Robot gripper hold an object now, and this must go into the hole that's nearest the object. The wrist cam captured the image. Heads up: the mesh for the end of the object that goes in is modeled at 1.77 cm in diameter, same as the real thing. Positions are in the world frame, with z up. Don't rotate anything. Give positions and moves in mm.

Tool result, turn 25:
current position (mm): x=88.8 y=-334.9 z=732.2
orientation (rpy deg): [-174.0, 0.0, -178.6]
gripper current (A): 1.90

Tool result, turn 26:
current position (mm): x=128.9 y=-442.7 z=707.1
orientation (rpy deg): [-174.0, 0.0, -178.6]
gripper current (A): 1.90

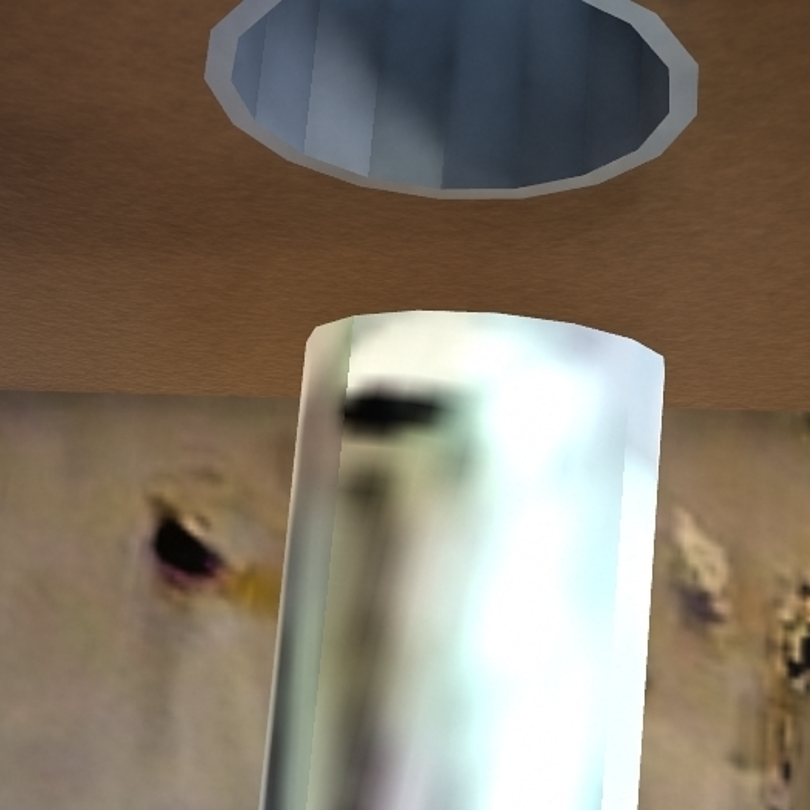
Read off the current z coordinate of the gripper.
707.1
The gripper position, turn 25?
x=88.8 y=-334.9 z=732.2
